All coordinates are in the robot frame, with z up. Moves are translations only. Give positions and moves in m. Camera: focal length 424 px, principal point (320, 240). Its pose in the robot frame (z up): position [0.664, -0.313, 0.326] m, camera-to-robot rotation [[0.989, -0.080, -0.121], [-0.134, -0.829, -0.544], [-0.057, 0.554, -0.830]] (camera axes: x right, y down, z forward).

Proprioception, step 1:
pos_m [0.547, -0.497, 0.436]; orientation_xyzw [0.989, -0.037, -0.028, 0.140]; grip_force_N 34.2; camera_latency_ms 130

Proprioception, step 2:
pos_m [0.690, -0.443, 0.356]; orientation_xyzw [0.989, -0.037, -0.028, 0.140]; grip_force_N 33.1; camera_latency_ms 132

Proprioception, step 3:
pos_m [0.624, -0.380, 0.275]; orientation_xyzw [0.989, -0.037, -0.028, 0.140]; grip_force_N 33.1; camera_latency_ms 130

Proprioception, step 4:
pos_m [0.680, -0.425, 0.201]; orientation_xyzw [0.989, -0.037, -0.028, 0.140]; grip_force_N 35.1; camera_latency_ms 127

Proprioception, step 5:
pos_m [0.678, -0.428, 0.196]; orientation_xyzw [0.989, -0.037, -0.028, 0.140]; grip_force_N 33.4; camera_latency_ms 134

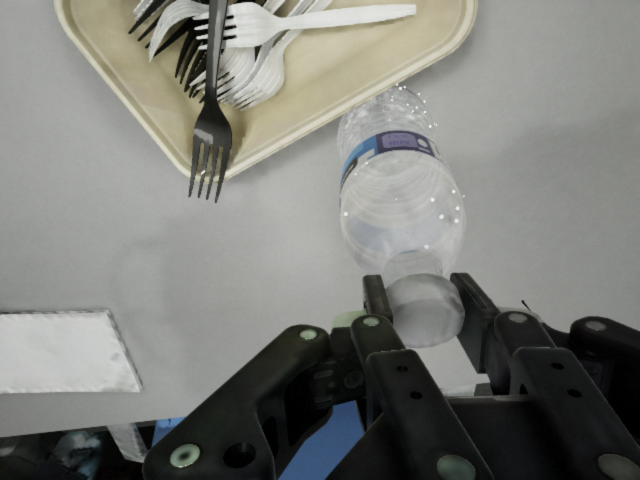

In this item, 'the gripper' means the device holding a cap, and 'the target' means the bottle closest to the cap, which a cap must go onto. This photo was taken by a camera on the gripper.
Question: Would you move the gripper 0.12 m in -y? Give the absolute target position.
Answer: [0.678, -0.548, 0.196]
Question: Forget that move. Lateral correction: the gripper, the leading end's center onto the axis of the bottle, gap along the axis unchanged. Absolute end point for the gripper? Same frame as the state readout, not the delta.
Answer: [0.678, -0.430, 0.196]
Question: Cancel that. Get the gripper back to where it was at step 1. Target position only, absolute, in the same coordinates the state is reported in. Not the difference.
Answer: [0.547, -0.497, 0.436]
